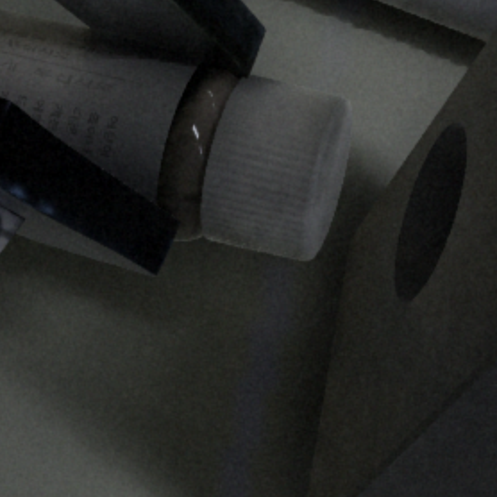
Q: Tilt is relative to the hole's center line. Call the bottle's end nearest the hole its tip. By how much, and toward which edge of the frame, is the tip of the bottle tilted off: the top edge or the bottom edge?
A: 5° toward the top edge
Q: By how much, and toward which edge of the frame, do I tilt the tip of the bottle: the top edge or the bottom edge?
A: 5° toward the bottom edge
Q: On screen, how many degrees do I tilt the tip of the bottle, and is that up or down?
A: 5°, down
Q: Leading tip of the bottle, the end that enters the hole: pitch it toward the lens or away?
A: Away
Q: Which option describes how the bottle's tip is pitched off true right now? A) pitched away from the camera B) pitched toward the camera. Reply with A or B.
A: B
